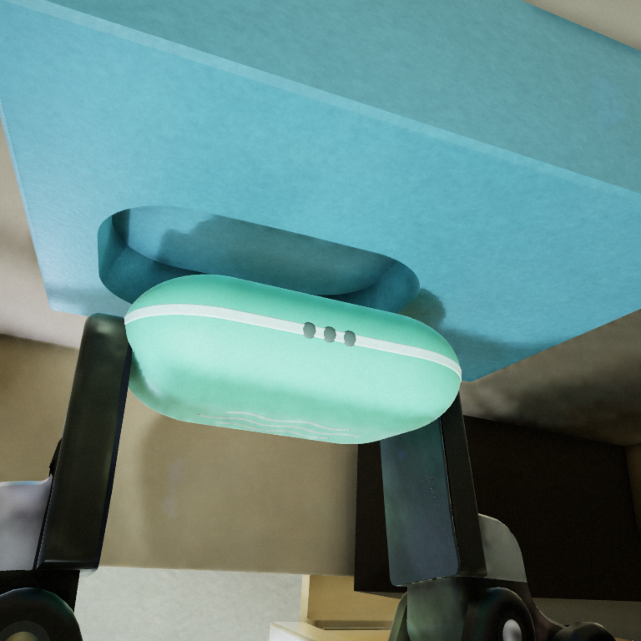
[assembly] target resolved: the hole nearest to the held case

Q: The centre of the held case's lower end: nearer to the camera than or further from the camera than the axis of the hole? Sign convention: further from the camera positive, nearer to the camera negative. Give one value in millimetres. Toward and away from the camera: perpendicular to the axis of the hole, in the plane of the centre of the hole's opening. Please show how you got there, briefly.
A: Leading end at [293, 318], hole at [257, 288]
Gap along the axis ≈ 7.2 mm
Pushed straight in, it lands at [295, 285]
Its miss has a component of 6.7 px nearer to the camera
Scale that way ≈ 2.16 px/mm
Offset = 6.7 / 2.16 = 3.1 mm
Final answer: -3.1
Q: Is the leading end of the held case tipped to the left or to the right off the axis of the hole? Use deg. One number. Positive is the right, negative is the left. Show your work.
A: Leading end at [293, 318]
20 mm back along its center line: [282, 419]
If it were straight, that would be at [284, 418]
The difference has a component of 2.6 px to the left
At about 5.47 px/mm, that's 2.6 / 5.47 = 0.5 mm
Its rear end leans asin(0.5 / 20) = 1° that way, so its leading end points to the right
Final answer: 1
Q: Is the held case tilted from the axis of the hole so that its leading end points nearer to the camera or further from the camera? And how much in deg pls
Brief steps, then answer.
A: Leading end at [293, 318]
20 mm back along its center line: [282, 419]
If it were straight, that would be at [284, 418]
The difference has a component of 0.6 px further from the camera
At about 1.21 px/mm, that's 0.6 / 1.21 = 0.5 mm
Its rear end leans asin(0.5 / 20) = 1° that way, so its leading end points nearer to the camera
Final answer: 1° nearer
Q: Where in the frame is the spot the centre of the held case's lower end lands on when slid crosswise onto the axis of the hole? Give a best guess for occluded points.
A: [254, 320]
